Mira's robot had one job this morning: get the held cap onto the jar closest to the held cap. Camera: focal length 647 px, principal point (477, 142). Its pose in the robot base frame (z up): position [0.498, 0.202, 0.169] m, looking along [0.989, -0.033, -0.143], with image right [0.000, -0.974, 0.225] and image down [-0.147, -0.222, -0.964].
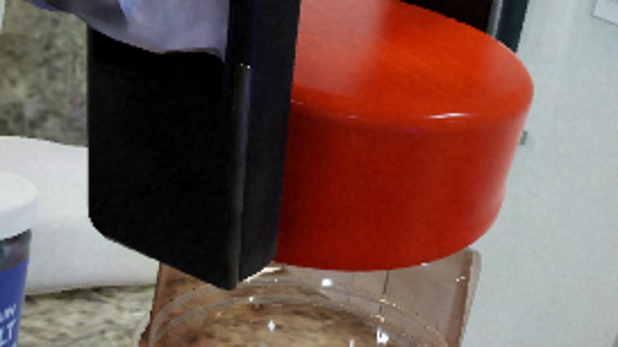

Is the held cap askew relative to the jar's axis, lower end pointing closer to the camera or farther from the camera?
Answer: farther
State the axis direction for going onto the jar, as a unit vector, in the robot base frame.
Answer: [0.00, 0.00, -1.00]
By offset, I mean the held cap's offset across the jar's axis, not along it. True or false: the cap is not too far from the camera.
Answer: True
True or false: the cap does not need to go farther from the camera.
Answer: False
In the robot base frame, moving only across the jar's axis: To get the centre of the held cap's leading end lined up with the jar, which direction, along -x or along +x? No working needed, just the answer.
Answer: +x
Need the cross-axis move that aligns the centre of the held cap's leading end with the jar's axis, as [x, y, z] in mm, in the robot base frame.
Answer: [2.6, -2.0, 0.0]
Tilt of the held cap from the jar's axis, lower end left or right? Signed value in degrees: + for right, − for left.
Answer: 1
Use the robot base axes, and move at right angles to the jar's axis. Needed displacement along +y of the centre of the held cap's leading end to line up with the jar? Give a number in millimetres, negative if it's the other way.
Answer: -2.0
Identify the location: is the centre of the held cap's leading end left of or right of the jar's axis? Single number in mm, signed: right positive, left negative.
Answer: -2.4
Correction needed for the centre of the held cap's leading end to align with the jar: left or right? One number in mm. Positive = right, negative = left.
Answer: 2.4
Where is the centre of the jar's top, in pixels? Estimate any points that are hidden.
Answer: (334, 226)
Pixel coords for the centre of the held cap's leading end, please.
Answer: (331, 163)
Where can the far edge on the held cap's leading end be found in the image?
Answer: (345, 98)
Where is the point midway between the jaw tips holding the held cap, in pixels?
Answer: (329, 192)
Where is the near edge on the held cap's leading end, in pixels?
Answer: (308, 270)
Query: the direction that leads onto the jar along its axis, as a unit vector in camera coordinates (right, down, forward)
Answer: [-0.22, 0.96, 0.14]
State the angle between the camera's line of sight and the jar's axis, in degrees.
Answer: 72°
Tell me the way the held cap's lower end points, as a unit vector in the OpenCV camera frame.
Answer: [-0.24, 0.89, 0.39]
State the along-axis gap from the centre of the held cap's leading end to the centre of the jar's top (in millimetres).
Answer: 10.9 mm
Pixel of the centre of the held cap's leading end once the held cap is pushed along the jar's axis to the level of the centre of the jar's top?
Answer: (318, 227)
